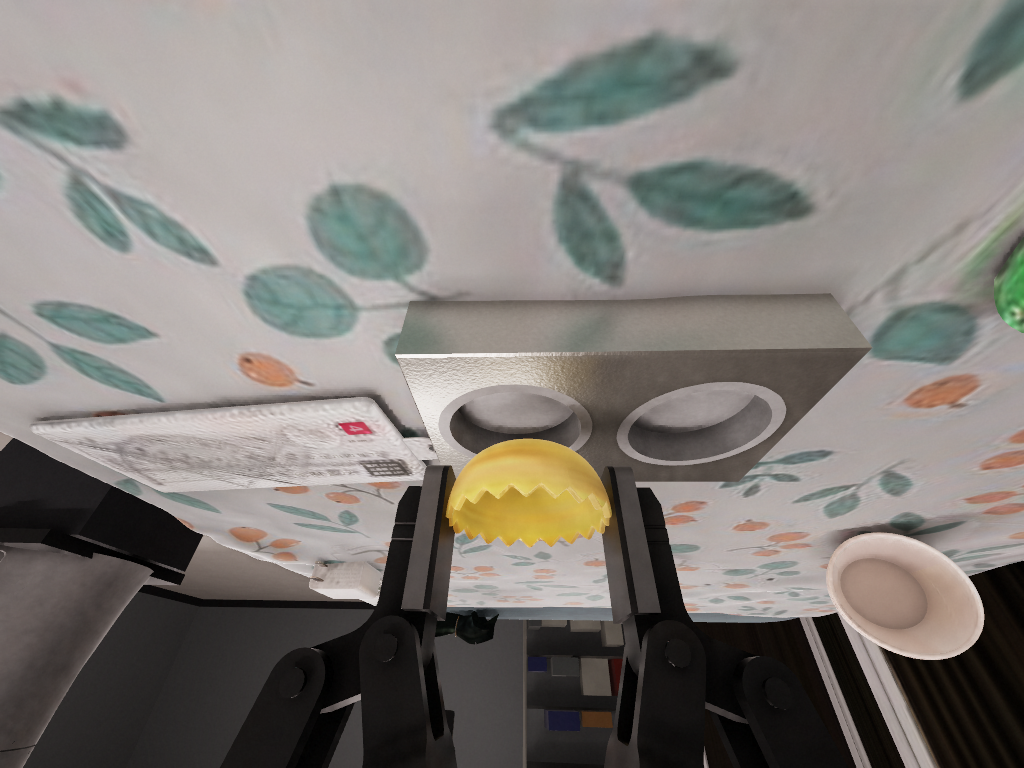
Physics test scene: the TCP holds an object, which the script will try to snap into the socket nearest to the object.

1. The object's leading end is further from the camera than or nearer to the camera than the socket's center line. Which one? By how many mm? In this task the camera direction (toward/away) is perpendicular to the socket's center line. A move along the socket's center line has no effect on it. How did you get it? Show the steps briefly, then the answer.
Leading end at (527, 457), socket at (515, 431)
Gap along the axis ≈ 14.9 mm
Pushed straight in, it lands at (527, 417)
Its miss has a component of 13.6 px nearer to the camera
Scale that way ≈ 1.52 px/mm
Offset = 13.6 / 1.52 = 8.9 mm
Final answer: Nearer, 8.9 mm

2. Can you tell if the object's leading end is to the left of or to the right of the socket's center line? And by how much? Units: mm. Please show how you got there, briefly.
Leading end at (527, 457), socket at (515, 431)
Gap along the axis ≈ 14.9 mm
Pushed straight in, it lands at (527, 417)
Its miss has a component of 12.2 px to the right
Scale that way ≈ 2.84 px/mm
Offset = 12.2 / 2.84 = 4.3 mm
Final answer: Right, 4.3 mm

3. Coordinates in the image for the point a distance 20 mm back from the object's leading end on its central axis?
(528, 520)

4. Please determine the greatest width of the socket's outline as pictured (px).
131 px

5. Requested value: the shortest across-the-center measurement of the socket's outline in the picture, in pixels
69 px

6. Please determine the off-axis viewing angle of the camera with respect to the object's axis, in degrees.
63 degrees

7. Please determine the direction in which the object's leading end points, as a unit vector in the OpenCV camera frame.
[0.02, -0.79, 0.61]
